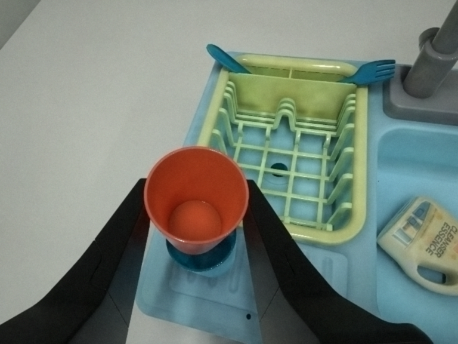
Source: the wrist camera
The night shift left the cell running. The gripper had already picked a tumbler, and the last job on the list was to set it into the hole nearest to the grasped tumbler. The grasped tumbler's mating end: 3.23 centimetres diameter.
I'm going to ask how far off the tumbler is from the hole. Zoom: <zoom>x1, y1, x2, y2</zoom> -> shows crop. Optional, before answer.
<zoom>110, 150, 260, 300</zoom>
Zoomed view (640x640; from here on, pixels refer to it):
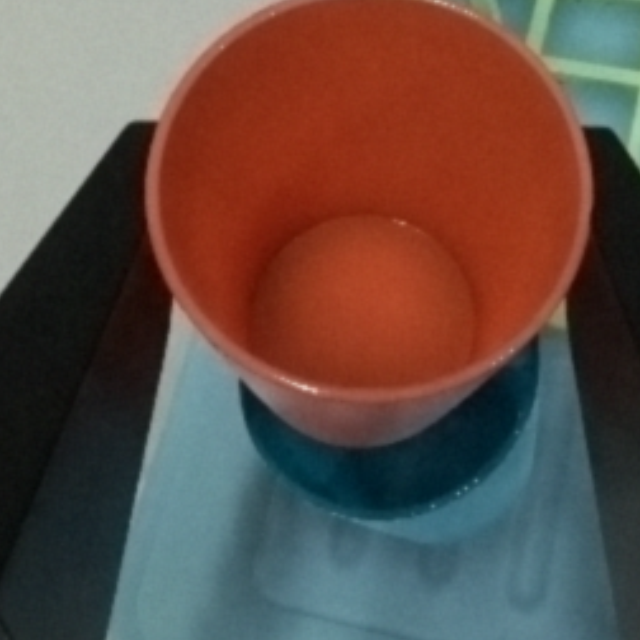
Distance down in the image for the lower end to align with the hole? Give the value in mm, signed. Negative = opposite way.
2.3
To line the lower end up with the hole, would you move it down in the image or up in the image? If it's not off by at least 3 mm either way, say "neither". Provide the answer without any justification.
neither
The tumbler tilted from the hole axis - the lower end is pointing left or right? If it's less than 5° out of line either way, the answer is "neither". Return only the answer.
left
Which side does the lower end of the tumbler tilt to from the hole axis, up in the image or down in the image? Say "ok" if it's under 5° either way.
ok
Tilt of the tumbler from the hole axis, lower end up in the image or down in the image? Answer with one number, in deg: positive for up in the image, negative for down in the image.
3
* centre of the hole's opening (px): (387, 360)
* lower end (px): (363, 326)
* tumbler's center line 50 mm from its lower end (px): (373, 188)
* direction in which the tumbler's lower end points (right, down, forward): [-0.12, 0.42, 0.90]
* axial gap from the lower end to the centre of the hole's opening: 7.5 mm
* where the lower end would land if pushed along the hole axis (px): (374, 343)
